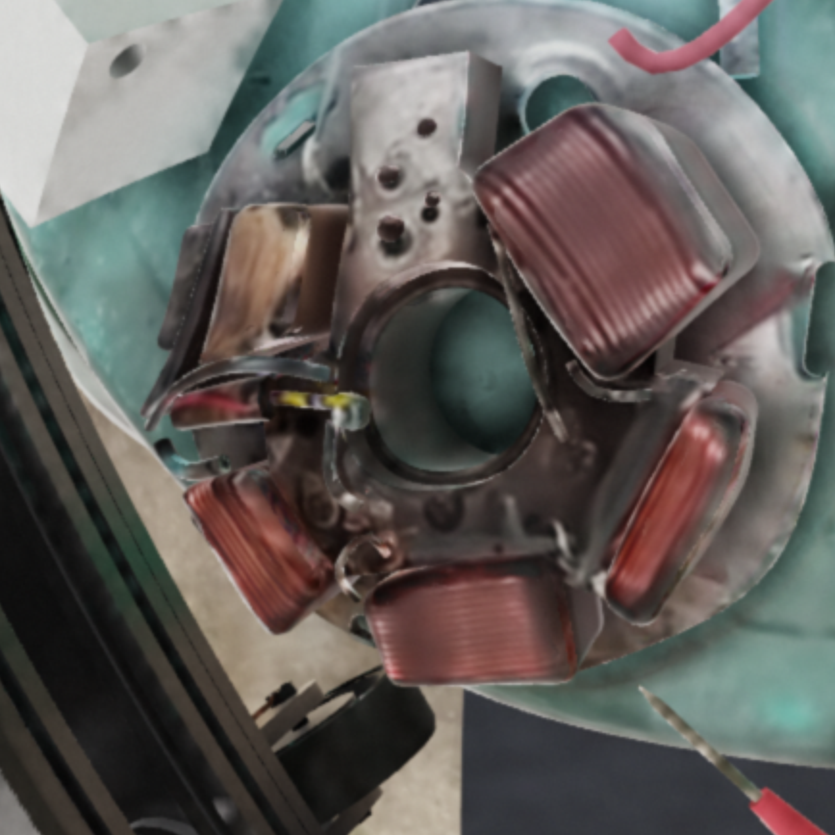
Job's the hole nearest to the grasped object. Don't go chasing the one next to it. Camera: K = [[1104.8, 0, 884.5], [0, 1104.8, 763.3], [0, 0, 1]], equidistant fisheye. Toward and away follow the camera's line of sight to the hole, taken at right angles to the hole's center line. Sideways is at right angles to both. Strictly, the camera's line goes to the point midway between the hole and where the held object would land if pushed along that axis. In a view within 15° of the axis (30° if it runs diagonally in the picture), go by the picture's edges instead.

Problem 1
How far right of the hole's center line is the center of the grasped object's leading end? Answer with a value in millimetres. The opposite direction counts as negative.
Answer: -2
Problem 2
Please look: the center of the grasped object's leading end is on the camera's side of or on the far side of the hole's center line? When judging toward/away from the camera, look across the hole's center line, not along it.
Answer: camera's side
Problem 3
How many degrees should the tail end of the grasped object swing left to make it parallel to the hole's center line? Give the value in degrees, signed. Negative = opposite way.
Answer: 4.5
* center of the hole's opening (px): [127, 60]
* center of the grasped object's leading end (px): [636, 684]
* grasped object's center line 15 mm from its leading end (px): [713, 756]
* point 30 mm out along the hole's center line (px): [227, 184]
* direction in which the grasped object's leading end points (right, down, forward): [-0.67, -0.66, -0.35]
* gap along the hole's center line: 127 mm
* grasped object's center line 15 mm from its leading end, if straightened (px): [707, 762]
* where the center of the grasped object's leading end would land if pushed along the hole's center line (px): [100, 54]
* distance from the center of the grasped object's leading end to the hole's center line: 7 mm
